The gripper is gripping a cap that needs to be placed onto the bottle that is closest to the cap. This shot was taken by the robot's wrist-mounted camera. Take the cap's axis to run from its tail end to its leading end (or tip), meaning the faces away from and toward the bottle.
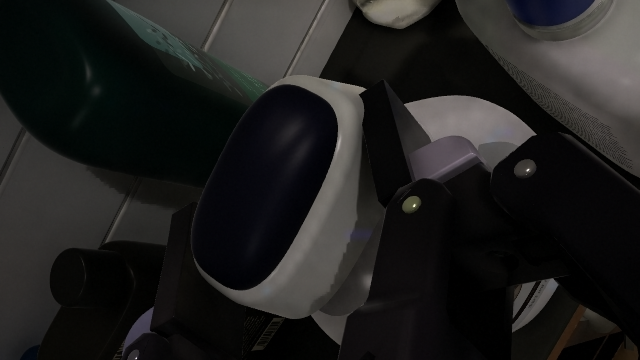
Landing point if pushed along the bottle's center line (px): (365, 214)
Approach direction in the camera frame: [0.49, 0.17, 0.86]
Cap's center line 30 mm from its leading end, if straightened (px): (249, 181)
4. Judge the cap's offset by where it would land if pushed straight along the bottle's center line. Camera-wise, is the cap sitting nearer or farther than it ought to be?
nearer
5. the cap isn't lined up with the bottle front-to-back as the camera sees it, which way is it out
forward, toward the camera
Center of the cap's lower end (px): (319, 201)
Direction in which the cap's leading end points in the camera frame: [0.45, 0.14, 0.88]
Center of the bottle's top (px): (359, 212)
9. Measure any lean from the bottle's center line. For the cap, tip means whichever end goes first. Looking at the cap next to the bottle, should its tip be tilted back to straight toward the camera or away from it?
Its tip should be tilted back toward the camera.
